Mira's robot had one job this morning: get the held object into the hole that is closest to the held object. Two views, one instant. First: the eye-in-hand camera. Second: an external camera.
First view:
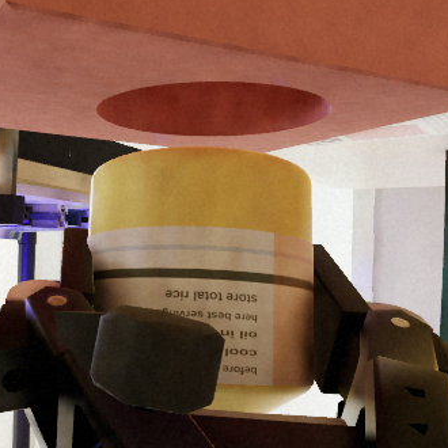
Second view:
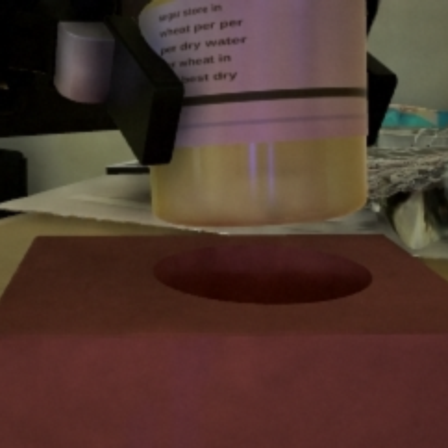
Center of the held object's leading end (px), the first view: (198, 173)
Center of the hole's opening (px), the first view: (209, 113)
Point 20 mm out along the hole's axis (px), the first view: (207, 191)
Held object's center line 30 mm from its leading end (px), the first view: (194, 290)
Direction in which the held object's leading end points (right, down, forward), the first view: [0.06, -0.99, 0.15]
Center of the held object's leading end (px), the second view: (258, 216)
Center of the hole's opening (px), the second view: (261, 270)
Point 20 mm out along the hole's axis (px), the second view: (264, 196)
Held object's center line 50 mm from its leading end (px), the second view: (249, 15)
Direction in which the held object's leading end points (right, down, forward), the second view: [0.06, 0.98, 0.16]
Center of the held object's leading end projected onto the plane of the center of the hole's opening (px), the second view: (256, 272)
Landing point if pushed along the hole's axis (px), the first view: (200, 114)
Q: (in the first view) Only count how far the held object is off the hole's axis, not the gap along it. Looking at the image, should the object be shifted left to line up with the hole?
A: No
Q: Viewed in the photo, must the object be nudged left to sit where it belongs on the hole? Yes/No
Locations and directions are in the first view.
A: No
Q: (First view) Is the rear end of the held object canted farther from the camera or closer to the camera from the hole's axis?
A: Closer
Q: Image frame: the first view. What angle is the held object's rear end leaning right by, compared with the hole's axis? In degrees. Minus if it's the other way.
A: 0
